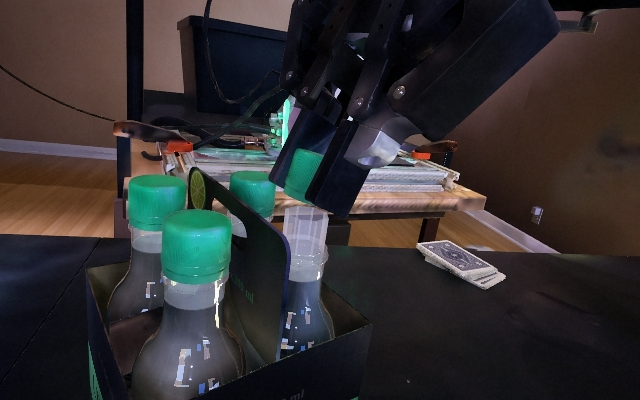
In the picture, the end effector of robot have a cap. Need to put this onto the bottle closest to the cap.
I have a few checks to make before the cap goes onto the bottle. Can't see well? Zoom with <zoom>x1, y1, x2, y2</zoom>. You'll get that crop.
<zoom>240, 130, 350, 240</zoom>
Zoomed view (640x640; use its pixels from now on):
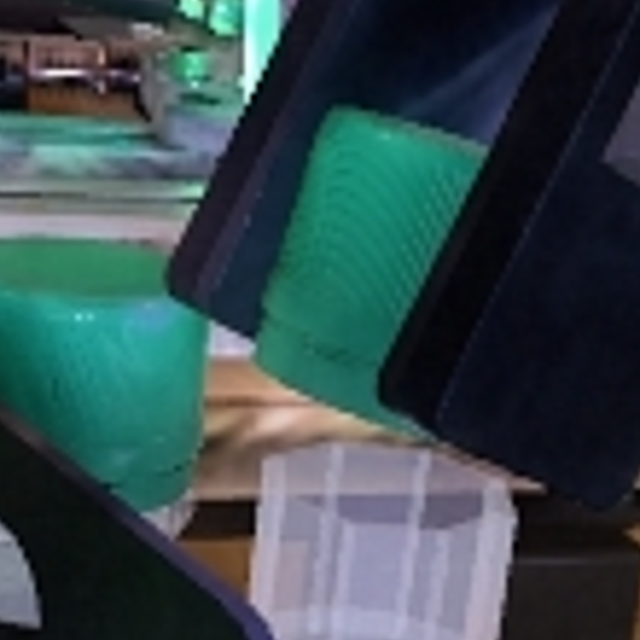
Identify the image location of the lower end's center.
(405, 405)
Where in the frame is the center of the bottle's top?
(388, 486)
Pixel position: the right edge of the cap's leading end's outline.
(559, 452)
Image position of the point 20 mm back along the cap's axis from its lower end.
(482, 161)
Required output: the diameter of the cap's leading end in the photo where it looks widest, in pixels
322 px
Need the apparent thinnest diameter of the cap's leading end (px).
53 px
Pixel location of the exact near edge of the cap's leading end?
(405, 434)
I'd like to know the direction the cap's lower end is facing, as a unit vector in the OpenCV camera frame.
[-0.30, 0.94, 0.16]
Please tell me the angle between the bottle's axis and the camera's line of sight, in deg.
70 degrees
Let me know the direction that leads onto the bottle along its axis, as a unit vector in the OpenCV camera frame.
[-0.14, 0.94, 0.31]
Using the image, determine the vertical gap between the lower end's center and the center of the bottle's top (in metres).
0.0069 m
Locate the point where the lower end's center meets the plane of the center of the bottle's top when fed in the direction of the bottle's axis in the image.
(394, 486)
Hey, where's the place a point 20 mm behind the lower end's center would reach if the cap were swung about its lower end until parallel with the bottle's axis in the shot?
(440, 156)
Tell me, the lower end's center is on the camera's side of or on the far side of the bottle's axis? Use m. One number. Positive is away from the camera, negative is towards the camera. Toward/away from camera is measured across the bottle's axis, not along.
0.0001
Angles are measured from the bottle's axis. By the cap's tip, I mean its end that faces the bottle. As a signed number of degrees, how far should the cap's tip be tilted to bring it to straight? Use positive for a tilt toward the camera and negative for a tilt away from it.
-8°
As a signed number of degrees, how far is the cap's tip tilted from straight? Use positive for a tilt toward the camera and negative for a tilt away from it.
+8°
